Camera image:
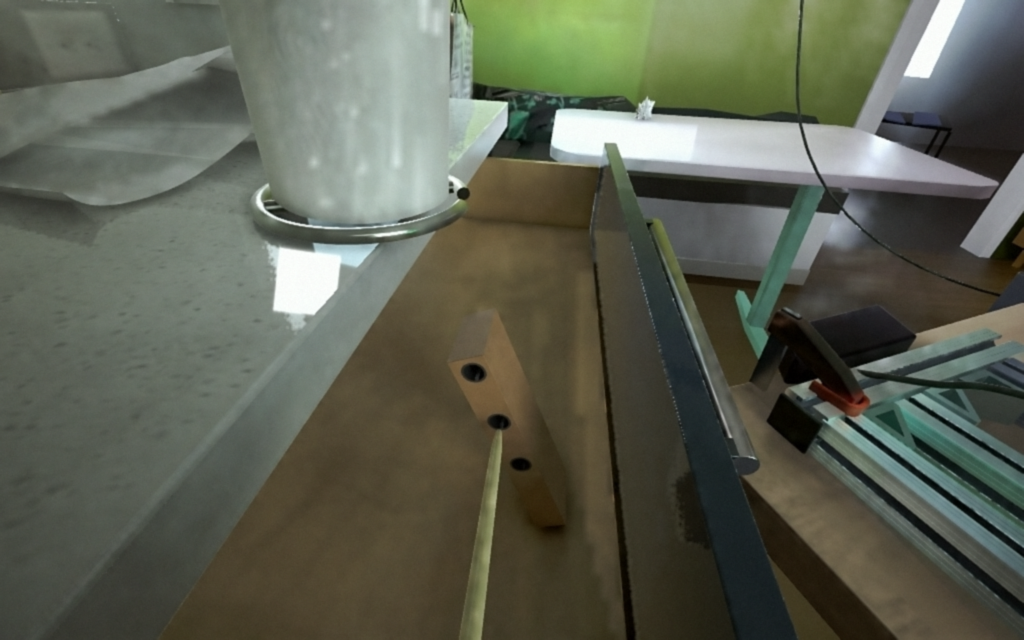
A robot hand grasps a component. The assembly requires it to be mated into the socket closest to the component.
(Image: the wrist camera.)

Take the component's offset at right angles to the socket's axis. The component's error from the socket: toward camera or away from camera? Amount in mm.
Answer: Toward camera, 2.5 mm.
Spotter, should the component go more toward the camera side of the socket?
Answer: No
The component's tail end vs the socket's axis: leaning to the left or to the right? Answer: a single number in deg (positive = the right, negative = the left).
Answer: +1
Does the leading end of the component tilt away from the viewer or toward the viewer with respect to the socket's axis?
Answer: away
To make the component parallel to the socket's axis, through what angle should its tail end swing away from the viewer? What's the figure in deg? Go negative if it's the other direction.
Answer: +18
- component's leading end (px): [498, 430]
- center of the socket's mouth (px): [499, 422]
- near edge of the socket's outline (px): [500, 415]
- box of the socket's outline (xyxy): [489, 415, 508, 428]
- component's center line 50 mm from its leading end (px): [490, 494]
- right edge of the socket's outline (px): [508, 423]
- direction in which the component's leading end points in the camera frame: [0.05, -0.29, 0.96]
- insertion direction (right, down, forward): [0.11, -0.56, 0.82]
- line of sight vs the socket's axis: 48 degrees
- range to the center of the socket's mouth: 24.3 cm
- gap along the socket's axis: 8.0 mm
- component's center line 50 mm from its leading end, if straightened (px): [483, 519]
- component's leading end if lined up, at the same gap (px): [497, 433]
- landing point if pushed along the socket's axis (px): [500, 419]
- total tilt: 18 degrees
